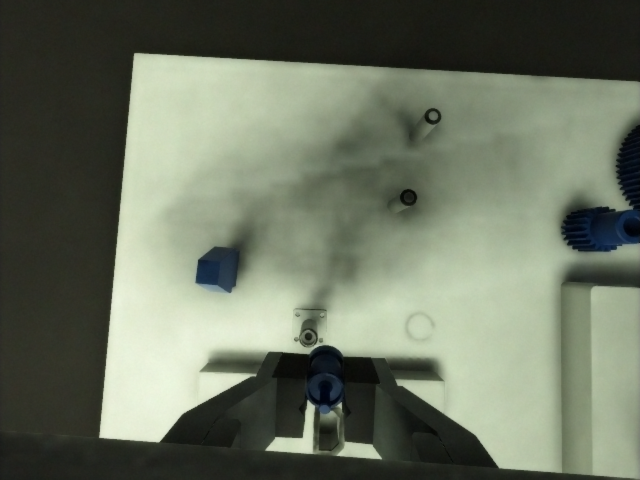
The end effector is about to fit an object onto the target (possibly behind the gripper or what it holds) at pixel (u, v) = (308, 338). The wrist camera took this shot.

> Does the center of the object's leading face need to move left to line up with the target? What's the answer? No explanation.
Yes

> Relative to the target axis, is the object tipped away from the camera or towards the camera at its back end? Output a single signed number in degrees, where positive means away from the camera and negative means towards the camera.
+9

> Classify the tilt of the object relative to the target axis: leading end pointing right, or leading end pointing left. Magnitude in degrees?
Right, 4°

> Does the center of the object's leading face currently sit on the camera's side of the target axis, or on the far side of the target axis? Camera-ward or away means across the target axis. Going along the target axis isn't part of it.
Far side
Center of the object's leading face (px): (326, 361)
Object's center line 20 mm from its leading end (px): (324, 403)
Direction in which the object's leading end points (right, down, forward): [0.05, -0.11, 0.99]
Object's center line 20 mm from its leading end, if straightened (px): (328, 392)
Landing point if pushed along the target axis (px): (324, 350)
